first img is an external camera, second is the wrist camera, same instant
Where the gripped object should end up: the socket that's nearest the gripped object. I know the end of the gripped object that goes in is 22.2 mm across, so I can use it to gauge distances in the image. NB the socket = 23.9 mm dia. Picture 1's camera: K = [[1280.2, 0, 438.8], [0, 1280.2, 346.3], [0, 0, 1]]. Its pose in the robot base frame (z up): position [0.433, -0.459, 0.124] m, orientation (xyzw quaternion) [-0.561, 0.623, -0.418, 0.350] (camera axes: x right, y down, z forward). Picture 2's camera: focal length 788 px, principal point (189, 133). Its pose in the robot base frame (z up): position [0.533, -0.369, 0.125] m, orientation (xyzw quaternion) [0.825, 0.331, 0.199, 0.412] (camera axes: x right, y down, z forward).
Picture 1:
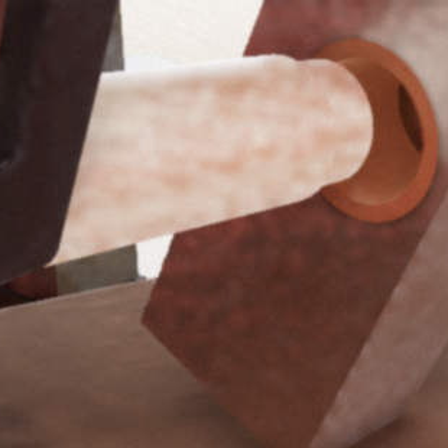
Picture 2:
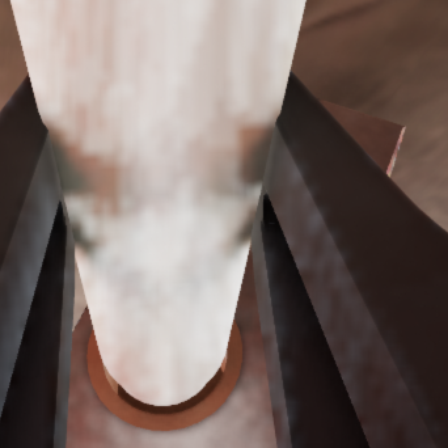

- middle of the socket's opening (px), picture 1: (363, 132)
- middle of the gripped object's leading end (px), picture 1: (330, 120)
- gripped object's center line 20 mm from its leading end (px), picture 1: (236, 137)
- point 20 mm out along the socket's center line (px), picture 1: (280, 157)
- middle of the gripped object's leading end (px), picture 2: (163, 353)
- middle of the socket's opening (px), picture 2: (164, 350)
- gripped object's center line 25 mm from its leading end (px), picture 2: (162, 302)
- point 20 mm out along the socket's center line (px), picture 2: (157, 309)
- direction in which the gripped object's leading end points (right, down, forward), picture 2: [-0.03, 0.55, 0.84]
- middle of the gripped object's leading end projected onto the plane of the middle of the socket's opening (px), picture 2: (166, 368)
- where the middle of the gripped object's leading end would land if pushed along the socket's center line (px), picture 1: (362, 111)
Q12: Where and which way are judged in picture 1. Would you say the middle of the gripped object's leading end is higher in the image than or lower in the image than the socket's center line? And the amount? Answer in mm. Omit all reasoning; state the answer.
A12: 3 mm higher
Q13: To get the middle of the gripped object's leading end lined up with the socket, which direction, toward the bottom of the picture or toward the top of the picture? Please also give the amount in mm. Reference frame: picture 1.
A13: 3 mm down
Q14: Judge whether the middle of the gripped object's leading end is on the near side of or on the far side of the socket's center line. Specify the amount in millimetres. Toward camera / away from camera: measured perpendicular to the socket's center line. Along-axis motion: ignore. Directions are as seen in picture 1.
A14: 1 mm to the near side
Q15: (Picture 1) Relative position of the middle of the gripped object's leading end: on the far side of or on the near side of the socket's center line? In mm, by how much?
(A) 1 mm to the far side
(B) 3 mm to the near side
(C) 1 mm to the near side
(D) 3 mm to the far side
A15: C
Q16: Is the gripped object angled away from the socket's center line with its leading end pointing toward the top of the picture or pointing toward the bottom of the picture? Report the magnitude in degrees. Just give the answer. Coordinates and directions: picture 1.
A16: 3.7° down
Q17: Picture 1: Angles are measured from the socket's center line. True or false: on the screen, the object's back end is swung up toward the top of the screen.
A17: True
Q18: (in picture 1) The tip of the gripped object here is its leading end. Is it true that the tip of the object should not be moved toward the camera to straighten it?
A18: Yes
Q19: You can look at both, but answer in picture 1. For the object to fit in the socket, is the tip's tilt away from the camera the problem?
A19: No
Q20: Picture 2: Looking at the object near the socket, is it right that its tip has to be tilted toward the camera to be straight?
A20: Yes
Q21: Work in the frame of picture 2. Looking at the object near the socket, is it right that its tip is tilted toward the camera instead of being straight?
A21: No
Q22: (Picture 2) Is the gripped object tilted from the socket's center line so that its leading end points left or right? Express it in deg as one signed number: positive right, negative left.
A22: -3.1
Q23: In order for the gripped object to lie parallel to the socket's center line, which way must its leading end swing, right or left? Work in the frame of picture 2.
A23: right
